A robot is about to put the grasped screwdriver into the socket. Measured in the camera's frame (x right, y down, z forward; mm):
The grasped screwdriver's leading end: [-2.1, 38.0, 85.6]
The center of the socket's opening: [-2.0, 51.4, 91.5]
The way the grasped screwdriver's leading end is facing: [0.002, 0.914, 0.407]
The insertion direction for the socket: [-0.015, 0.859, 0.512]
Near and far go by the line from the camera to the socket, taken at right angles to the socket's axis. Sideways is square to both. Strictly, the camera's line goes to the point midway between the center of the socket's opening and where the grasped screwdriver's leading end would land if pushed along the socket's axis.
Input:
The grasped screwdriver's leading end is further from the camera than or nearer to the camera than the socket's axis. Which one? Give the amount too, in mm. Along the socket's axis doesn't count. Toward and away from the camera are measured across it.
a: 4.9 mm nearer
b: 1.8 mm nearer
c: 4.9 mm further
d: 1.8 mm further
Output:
d
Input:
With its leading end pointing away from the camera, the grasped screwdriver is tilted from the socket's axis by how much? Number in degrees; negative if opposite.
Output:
-7
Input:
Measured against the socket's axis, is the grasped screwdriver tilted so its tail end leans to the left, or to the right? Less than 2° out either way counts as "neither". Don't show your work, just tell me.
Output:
neither
